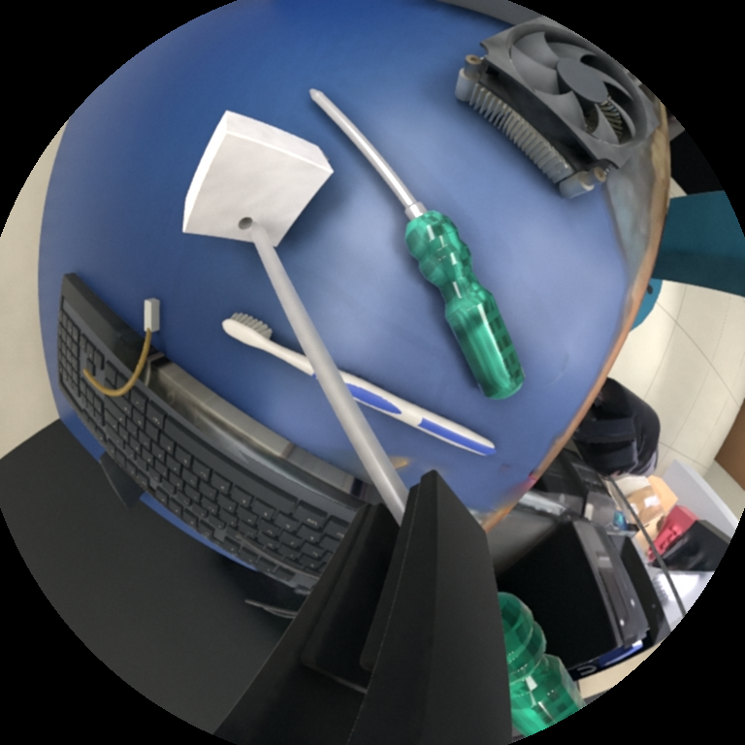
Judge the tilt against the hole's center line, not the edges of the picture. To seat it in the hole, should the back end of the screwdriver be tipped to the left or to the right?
left

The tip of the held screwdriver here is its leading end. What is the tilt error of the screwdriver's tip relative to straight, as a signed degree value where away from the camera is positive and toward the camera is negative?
+10°

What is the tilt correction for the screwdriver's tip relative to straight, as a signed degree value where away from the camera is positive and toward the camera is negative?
-10°

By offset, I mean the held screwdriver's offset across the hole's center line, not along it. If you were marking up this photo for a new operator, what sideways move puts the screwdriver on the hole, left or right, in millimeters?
Left, 3.4 mm

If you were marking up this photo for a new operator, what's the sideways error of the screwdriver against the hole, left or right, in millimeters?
Right, 3.4 mm

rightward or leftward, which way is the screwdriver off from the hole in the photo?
rightward
